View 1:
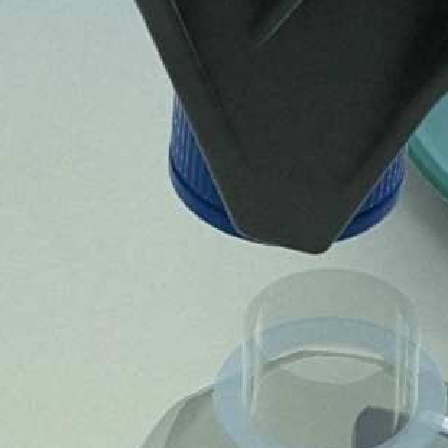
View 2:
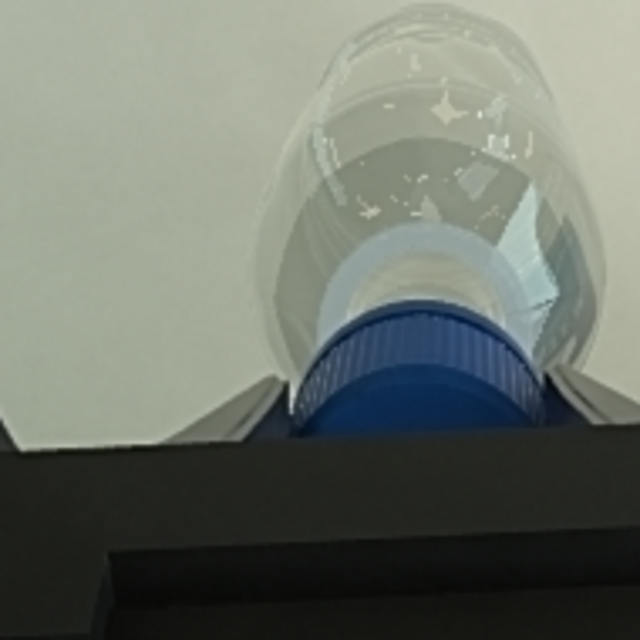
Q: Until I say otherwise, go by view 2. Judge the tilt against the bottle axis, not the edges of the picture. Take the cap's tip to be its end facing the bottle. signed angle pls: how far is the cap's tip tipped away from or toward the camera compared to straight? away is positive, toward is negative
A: -4°

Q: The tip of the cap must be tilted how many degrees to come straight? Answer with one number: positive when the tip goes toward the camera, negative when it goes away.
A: -4°

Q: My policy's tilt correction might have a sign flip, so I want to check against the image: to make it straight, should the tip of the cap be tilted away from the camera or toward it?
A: The tip should be tilted away from the camera.

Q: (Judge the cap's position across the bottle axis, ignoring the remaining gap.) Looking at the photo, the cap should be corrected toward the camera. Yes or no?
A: No

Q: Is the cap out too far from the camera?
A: No

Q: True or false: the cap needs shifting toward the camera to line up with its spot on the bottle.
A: False
